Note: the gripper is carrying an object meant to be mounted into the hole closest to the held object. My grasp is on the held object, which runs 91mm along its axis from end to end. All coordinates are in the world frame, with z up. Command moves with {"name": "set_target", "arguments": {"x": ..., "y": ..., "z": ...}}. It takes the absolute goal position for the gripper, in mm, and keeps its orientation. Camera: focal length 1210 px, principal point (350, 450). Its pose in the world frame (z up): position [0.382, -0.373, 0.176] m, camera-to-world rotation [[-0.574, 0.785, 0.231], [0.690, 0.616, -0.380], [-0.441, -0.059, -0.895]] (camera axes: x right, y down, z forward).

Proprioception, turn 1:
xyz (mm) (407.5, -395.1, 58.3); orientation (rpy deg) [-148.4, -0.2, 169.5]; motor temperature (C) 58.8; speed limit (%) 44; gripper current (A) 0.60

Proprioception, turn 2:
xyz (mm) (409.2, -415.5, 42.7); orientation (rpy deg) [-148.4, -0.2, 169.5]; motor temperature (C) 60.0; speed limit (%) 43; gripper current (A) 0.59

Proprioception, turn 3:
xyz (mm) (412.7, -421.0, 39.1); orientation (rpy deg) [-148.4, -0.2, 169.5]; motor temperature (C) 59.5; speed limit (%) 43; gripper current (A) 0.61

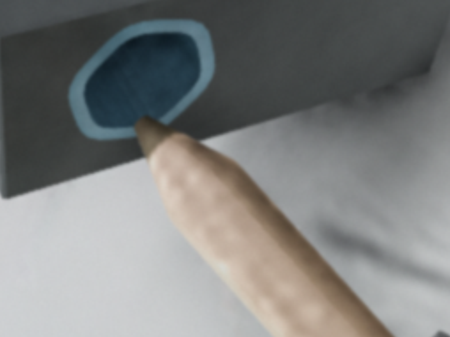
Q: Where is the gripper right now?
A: (412.7, -421.0, 39.1)

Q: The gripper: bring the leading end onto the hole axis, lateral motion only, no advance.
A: {"name": "set_target", "arguments": {"x": 409.0, "y": -419.9, "z": 40.6}}

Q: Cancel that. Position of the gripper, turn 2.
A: (409.2, -415.5, 42.7)

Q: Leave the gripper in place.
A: {"name": "set_target", "arguments": {"x": 412.7, "y": -421.0, "z": 39.1}}
